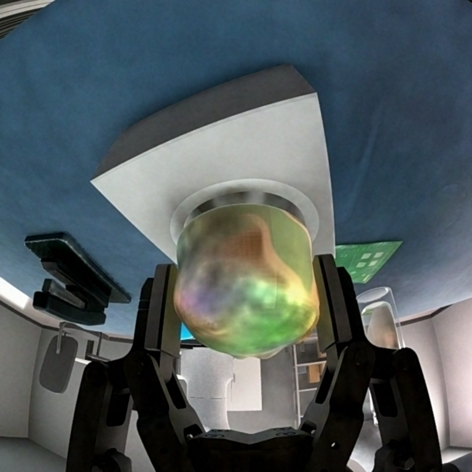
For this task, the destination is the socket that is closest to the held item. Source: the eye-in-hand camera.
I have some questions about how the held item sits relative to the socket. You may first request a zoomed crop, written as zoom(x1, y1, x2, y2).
zoom(110, 140, 390, 420)
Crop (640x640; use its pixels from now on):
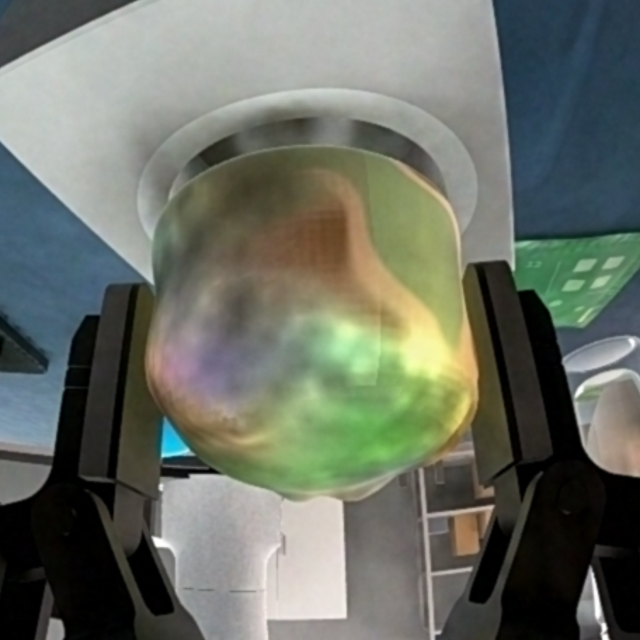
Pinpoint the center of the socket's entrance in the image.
(308, 218)
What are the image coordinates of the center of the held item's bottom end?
(304, 241)
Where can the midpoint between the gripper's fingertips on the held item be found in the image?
(309, 306)
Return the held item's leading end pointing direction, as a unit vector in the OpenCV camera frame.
[-0.02, -0.79, 0.61]
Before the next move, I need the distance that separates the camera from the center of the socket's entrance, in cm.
12.2 cm
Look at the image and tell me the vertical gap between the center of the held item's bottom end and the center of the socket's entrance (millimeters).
9.3
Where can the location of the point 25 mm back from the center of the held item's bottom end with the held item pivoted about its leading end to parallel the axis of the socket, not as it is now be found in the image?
(308, 354)
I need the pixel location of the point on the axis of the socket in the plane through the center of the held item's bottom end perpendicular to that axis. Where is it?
(309, 253)
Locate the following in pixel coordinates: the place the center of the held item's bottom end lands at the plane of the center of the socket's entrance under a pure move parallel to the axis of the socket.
(303, 206)
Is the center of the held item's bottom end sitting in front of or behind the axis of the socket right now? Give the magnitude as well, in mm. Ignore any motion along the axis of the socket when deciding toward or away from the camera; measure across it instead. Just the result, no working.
4.5 mm in front
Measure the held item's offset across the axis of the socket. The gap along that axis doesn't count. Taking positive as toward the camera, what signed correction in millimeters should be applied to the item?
-4.5 mm
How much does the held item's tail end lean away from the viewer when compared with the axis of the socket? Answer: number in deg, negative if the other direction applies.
-1
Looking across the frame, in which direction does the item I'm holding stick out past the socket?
To the left.
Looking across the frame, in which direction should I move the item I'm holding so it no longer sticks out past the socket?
To the right.
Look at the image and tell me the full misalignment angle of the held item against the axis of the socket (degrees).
1
